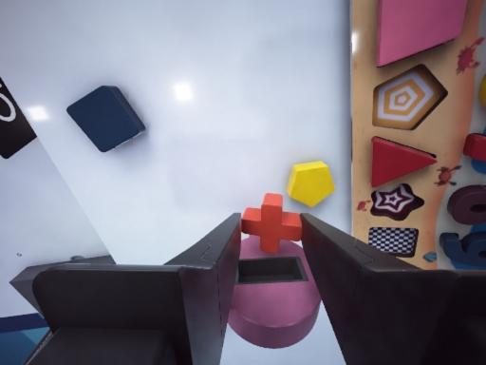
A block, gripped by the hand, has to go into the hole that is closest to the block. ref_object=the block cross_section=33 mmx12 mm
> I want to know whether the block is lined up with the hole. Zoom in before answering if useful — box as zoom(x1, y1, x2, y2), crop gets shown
zoom(200, 180, 350, 330)
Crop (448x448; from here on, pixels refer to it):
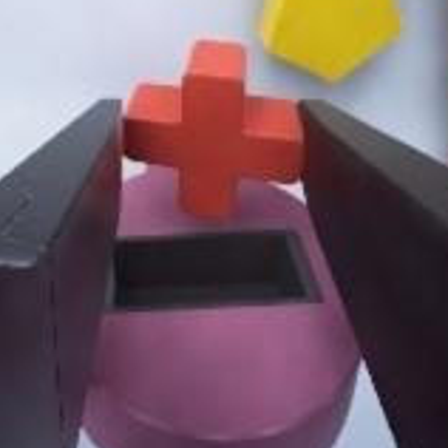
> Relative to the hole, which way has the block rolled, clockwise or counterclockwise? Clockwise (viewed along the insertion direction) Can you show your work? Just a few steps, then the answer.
Across its leading end, its midline runs from (182, 191) to (233, 200)
Matched to the hole, that would run from (182, 197) to (233, 195)
So it's rolled about 16° clockwise
So: clockwise
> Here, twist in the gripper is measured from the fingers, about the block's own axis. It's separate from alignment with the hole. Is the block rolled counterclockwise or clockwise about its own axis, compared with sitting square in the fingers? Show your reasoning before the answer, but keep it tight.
Across its leading end, its midline runs from (182, 191) to (233, 200)
Square in the fingers, that would run from (182, 195) to (233, 196)
So it's rolled about 11° clockwise
So: clockwise
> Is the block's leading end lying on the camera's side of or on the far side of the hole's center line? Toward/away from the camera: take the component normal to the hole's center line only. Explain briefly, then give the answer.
Leading end at (208, 196), hole at (204, 268)
Gap along the axis ≈ 10.7 mm
Pushed straight in, it lands at (206, 234)
Its miss has a component of 33.4 px away from the camera
Scale that way ≈ 3.96 px/mm
Offset = 33.4 / 3.96 = 8.4 mm
So: far side
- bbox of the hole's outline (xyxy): [112, 233, 307, 307]
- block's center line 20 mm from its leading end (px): (213, 115)
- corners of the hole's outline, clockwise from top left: (112, 241), (284, 233), (307, 297), (113, 307)
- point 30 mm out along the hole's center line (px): (210, 146)
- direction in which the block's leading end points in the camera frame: [0.01, 0.89, 0.45]
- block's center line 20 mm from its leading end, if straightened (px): (212, 114)
